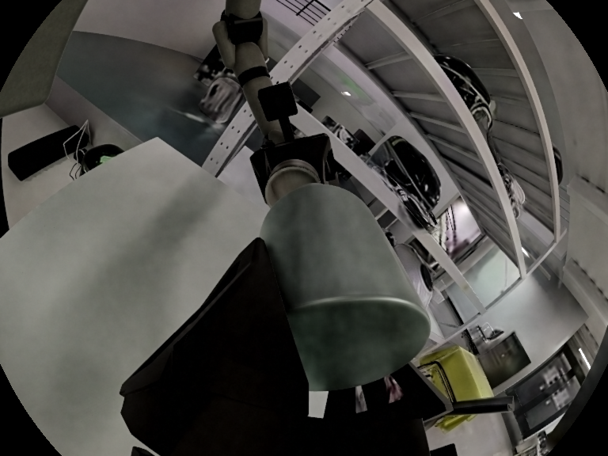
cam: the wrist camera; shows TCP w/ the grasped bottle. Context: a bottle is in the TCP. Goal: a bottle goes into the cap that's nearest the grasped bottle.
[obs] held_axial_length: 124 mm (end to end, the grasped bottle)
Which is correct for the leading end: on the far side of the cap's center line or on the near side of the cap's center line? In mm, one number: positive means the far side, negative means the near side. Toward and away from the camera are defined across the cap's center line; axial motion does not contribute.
0.6
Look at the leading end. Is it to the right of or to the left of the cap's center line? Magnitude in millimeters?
Right, 16.2 mm
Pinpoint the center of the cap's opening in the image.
(293, 194)
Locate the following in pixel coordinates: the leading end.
(313, 208)
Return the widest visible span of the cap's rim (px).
53 px
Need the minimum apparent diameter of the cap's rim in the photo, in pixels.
48 px
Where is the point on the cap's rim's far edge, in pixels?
(295, 217)
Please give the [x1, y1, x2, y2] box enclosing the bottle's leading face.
[287, 183, 340, 231]
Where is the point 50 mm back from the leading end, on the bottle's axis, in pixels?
(319, 245)
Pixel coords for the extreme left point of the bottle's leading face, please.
(286, 209)
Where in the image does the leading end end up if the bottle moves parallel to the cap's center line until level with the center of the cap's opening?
(312, 194)
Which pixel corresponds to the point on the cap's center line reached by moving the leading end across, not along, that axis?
(292, 208)
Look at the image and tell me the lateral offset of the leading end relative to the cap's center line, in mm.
16.2 mm
